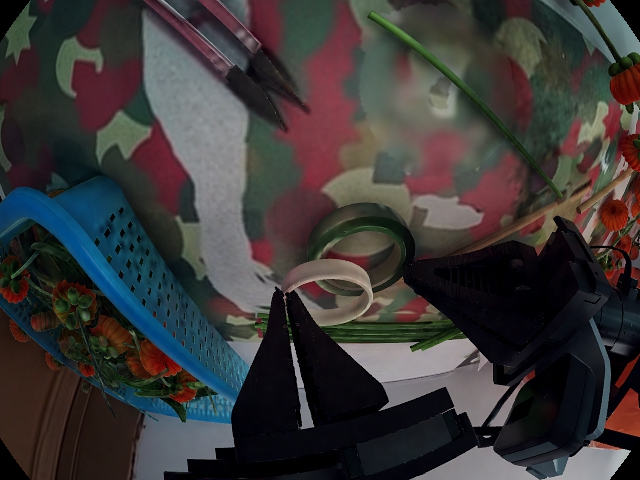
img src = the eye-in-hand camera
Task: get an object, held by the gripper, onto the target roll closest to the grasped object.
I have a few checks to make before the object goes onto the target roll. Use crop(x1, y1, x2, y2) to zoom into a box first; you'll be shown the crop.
crop(150, 80, 500, 430)
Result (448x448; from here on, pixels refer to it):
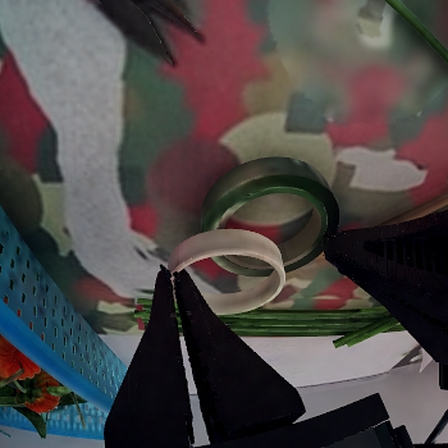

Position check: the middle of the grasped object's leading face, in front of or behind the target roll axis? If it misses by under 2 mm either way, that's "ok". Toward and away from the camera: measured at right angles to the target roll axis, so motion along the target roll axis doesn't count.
behind

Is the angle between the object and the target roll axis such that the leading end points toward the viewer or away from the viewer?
toward

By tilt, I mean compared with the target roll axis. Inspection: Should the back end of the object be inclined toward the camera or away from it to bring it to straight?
The back end should be inclined 4.0° toward the camera.

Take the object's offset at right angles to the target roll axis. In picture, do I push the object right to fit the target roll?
Yes

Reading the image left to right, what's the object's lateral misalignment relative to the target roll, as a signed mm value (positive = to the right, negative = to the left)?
-23.4 mm
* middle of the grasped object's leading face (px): [225, 267]
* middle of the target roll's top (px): [273, 233]
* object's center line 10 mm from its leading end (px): [226, 286]
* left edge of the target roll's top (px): [202, 246]
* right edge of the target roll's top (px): [341, 219]
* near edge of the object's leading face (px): [214, 230]
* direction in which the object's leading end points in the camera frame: [-0.05, -0.69, 0.73]
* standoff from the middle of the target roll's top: 9.0 mm
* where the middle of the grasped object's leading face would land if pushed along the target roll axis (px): [223, 252]
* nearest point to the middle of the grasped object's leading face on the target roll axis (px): [277, 248]
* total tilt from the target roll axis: 4.4°
